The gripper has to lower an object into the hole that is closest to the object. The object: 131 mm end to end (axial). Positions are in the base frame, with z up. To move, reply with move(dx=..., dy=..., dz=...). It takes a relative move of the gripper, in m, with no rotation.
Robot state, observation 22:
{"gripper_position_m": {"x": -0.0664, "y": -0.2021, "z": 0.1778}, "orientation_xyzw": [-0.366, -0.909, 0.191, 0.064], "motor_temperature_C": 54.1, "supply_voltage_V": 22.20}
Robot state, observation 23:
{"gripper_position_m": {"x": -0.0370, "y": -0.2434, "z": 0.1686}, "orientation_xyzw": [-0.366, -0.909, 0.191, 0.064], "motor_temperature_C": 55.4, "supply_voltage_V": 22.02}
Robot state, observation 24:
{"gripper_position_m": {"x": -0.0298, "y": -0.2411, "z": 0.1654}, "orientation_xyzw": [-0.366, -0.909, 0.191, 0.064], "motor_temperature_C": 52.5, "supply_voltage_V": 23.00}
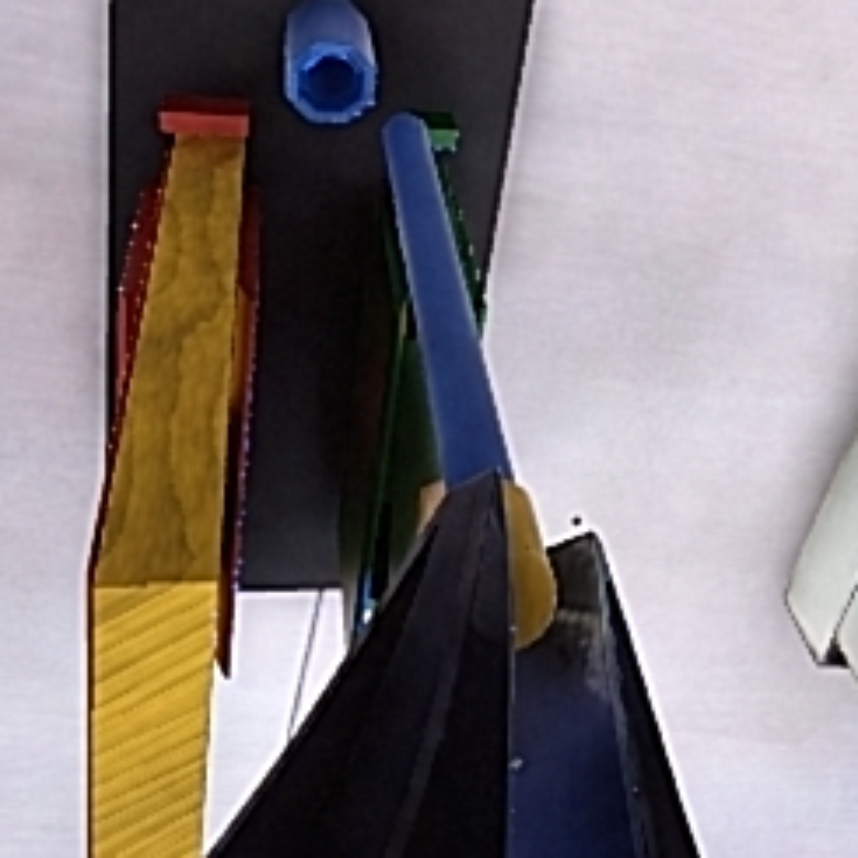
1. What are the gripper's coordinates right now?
{"x": -0.0298, "y": -0.2411, "z": 0.1654}
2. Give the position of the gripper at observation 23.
{"x": -0.0370, "y": -0.2434, "z": 0.1686}
